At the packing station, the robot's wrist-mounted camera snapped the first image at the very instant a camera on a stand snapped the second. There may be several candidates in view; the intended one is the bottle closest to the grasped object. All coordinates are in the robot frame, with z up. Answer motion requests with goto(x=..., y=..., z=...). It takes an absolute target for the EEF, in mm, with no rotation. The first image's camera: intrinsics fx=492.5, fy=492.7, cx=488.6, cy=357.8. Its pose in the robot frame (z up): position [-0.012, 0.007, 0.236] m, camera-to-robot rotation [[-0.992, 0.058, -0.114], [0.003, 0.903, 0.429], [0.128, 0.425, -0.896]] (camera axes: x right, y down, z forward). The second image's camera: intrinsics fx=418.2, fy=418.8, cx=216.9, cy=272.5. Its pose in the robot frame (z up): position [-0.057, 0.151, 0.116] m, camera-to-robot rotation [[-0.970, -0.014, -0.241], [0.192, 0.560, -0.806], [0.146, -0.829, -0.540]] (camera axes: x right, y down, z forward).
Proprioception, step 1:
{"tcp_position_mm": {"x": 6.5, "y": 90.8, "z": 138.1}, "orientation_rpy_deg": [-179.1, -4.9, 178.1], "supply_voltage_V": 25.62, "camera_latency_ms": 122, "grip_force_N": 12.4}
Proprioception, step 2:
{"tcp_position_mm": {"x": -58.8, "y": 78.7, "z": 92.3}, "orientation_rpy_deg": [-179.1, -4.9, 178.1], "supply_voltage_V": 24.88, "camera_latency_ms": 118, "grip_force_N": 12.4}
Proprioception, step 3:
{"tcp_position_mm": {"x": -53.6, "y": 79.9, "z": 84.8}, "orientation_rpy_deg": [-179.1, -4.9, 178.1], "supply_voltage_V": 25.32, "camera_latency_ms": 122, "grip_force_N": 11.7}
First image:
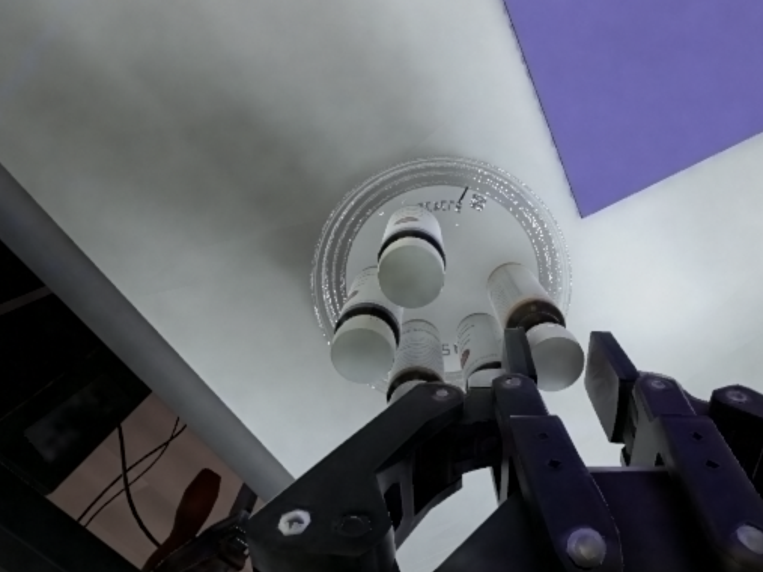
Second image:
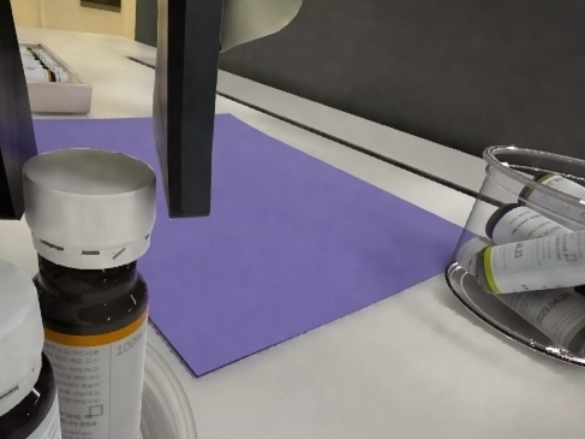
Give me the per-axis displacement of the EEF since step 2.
{"x": 5.2, "y": 1.2, "z": -7.5}
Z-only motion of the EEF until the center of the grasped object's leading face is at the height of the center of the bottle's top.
goto(x=-53.6, y=79.9, z=81.1)
